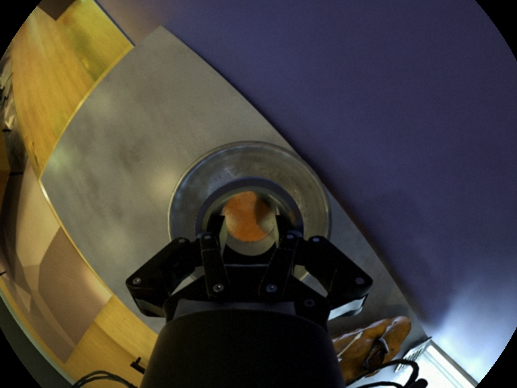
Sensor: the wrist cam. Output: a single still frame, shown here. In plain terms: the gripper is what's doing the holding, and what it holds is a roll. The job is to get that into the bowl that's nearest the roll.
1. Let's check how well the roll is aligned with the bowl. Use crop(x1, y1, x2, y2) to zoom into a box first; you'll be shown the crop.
crop(70, 40, 380, 350)
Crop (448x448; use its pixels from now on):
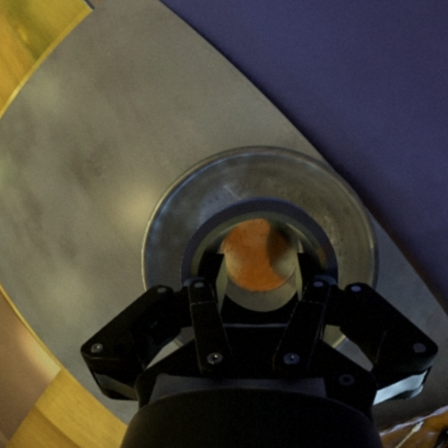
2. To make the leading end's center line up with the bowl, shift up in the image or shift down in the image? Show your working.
Leading end at [260, 269], bowl at [260, 272]
Gap along the axis ≈ 33.6 mm
Pushed straight in, it lands at [260, 259]
Its miss has a component of 12.6 px up in the image
Scale that way ≈ 1.23 px/mm
Offset = 12.6 / 1.23 = 10.2 mm
=> down
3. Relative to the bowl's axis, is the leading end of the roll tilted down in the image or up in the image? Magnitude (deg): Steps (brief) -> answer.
Leading end at [260, 269]
20 mm back along its center line: [262, 280]
If it were straight, that would be at [261, 277]
The difference has a component of 2.7 px down in the image
At about 1.59 px/mm, that's 2.7 / 1.59 = 1.7 mm
Its tail end leans asin(1.7 / 20) = 5° that way, so its leading end points up in the image
=> up, 5°
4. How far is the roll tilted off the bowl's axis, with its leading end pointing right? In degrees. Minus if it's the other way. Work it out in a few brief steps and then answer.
Leading end at [260, 269]
20 mm back along its center line: [262, 280]
If it were straight, that would be at [261, 277]
The difference has a component of 0.9 px right
At about 1.66 px/mm, that's 0.9 / 1.66 = 0.5 mm
Its tail end leans asin(0.5 / 20) = 1° that way, so its leading end points left
=> -1
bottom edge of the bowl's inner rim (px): [262, 372]
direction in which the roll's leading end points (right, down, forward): [-0.08, -0.16, 0.98]
